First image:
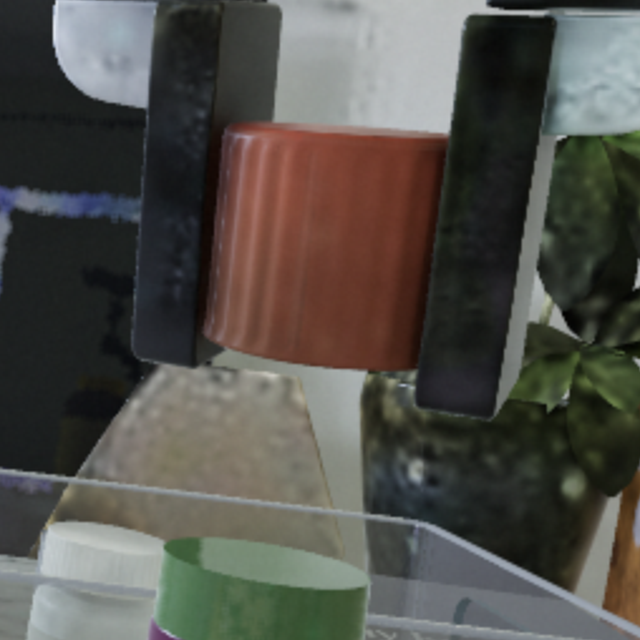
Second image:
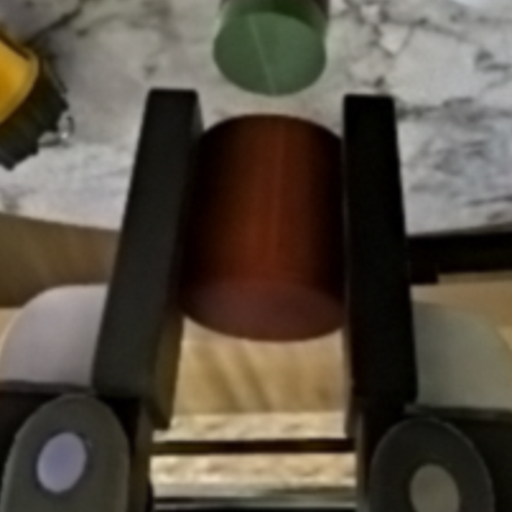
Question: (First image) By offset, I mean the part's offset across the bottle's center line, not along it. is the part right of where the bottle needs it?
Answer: yes

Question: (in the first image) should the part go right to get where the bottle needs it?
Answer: no

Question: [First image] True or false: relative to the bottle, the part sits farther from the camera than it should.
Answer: True

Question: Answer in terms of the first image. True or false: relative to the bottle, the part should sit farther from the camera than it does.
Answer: False

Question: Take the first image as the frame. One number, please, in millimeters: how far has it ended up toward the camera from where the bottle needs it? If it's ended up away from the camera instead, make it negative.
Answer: -1 mm

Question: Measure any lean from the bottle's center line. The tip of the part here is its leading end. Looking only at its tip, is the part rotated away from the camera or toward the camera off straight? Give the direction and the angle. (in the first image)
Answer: Away from the camera, 9°
